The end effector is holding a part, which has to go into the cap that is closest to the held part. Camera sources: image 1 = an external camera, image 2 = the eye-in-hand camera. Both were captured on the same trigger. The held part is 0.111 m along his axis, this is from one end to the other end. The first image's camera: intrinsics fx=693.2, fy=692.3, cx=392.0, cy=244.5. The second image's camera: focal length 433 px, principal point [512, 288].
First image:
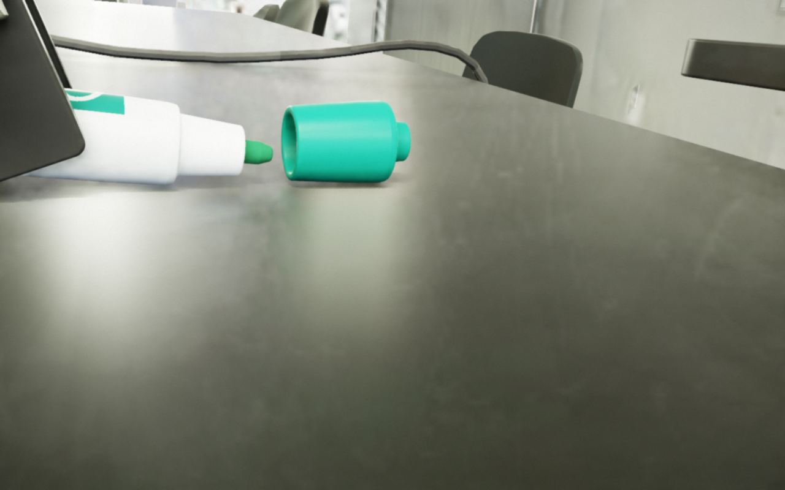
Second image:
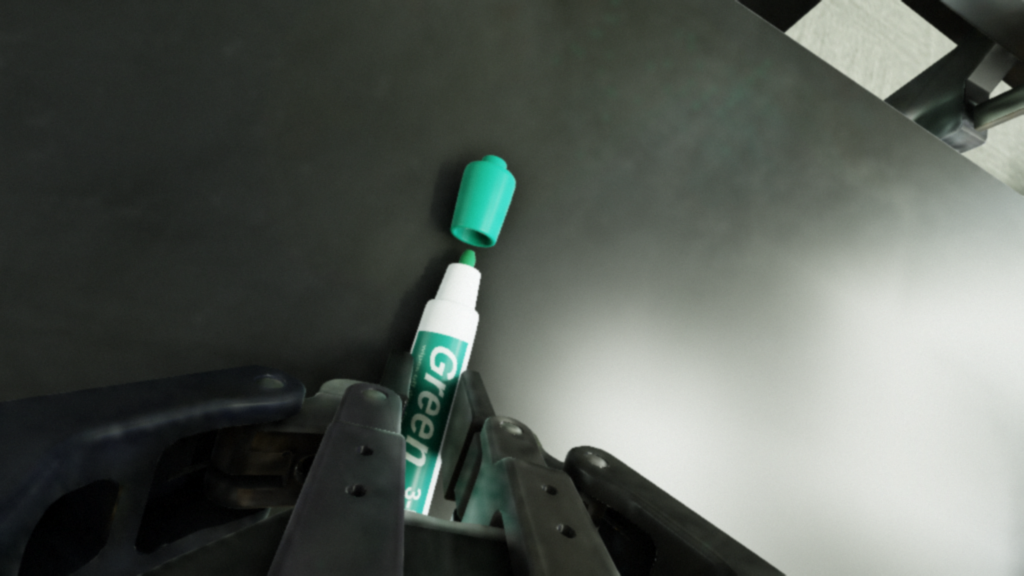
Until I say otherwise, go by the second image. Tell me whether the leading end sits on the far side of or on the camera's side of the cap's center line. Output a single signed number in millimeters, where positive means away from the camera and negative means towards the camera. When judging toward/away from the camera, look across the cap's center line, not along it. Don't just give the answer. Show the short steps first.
The second image: leading end at [470, 251], cap at [472, 237]
The first image: leading end at [271, 154], cap at [289, 143]
Let g be the gap along the axis, d the offset away from the second image's camera, and s the offset to the right in the second image
s ≈ 0.5 mm
In the second image it looks 4.6 mm out along the axis: 0.94 g + 0.34 d = 4.6
In the first image it looks 2.4 mm across the axis (down is positive): 1.0 d + 0.09 s = 2.4
Solving: g = 4.0 mm, d = 2.4 mm
Answer: 2.4
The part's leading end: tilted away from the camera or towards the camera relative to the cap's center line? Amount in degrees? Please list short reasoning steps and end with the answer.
If it were straight, the part would be seen about 72° from end-on
It's seen about 67° from end-on
Its rear end leans 72 - 67 = 5° towards the camera, so its leading end points away from the camera
Answer: away, 5°
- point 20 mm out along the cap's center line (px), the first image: [198, 141]
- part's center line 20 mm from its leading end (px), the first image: [179, 145]
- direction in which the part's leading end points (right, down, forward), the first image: [0.91, 0.04, 0.41]
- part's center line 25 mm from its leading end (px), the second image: [450, 321]
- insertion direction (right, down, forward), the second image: [0.25, -0.93, 0.26]
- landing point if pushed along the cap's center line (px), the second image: [473, 240]
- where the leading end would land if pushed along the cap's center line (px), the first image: [289, 154]
